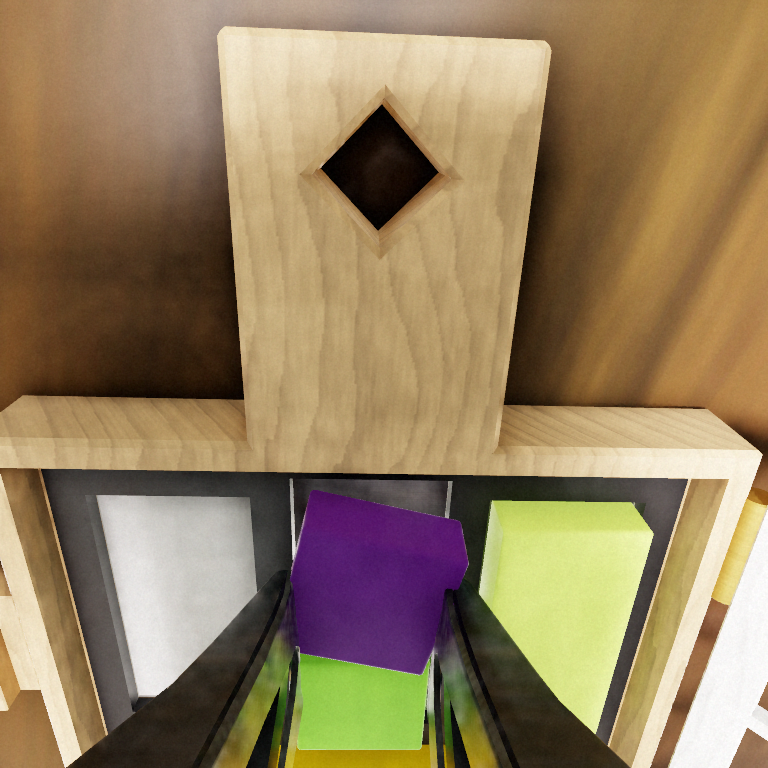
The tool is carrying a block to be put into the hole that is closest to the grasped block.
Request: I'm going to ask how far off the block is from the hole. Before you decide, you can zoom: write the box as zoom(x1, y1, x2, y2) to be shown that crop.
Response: zoom(220, 360, 530, 670)
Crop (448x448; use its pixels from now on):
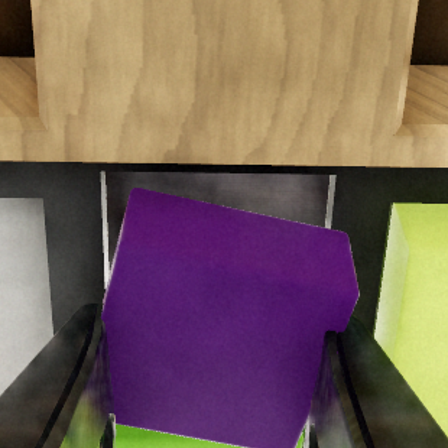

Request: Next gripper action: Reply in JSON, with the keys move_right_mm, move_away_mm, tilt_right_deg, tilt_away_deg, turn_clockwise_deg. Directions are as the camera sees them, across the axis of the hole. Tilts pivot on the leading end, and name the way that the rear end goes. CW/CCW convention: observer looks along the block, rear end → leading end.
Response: {"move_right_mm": 0.1, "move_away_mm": 0.0, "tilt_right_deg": 2, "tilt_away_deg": -1, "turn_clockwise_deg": -13}

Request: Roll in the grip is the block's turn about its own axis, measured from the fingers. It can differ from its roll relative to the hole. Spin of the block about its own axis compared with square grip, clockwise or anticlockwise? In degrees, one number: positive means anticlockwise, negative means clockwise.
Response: -12

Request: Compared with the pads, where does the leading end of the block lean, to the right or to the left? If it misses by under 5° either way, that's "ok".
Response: ok
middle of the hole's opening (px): (216, 266)
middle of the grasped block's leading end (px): (215, 291)
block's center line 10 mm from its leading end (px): (212, 352)
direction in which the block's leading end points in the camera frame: [0.00, -0.42, 0.91]
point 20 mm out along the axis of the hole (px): (216, 388)
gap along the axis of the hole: 5 mm
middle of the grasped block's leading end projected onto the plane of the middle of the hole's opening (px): (215, 266)
